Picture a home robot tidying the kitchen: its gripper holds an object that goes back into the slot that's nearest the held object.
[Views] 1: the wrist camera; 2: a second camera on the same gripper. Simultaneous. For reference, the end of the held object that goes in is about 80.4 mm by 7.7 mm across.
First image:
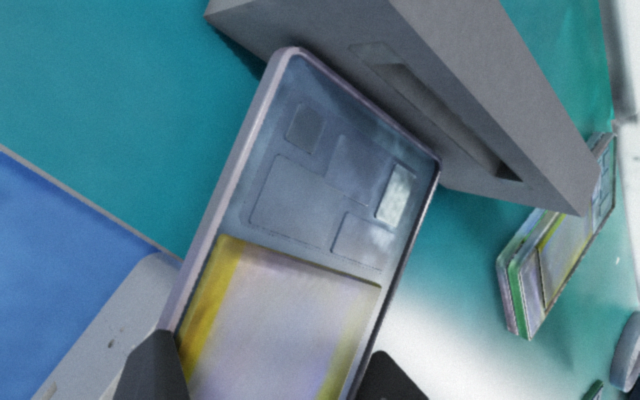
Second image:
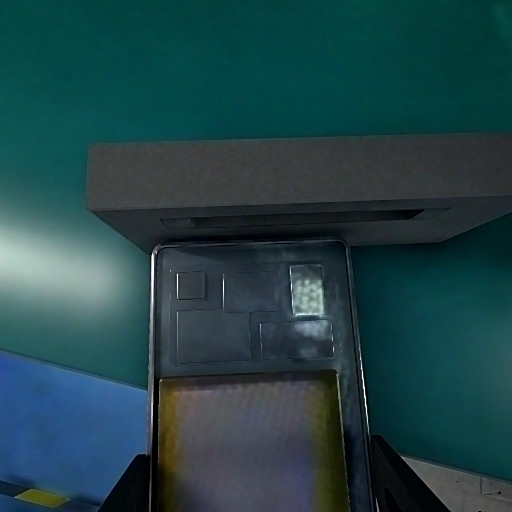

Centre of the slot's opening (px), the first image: (461, 134)
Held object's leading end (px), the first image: (377, 111)
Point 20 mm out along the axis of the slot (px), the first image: (438, 193)
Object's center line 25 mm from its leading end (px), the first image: (348, 183)
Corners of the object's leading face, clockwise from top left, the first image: (281, 43), (298, 40), (445, 159), (428, 157)
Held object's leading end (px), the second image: (251, 240)
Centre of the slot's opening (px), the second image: (305, 218)
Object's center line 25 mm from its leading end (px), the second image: (253, 301)
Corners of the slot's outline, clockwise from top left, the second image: (186, 218), (426, 209), (410, 219), (191, 228)
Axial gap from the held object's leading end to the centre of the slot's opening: 2 mm
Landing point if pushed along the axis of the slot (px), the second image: (251, 235)
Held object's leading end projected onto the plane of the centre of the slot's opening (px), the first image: (380, 104)

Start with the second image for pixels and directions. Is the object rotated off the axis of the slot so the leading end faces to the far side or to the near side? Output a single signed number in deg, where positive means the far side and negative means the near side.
0

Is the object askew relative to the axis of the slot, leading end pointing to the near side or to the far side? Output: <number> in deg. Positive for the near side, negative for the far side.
0

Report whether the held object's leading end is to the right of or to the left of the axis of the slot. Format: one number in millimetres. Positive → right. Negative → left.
-21

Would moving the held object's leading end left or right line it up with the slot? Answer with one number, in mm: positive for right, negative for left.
21

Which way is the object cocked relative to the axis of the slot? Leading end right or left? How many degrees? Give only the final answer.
1 degree right

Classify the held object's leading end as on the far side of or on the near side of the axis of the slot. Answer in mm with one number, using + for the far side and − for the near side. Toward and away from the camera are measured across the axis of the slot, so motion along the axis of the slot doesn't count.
17

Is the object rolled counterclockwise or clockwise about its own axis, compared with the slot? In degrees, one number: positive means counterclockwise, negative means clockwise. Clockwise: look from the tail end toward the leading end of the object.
1

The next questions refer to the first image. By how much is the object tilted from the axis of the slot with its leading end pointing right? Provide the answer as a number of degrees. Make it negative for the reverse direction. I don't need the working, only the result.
0
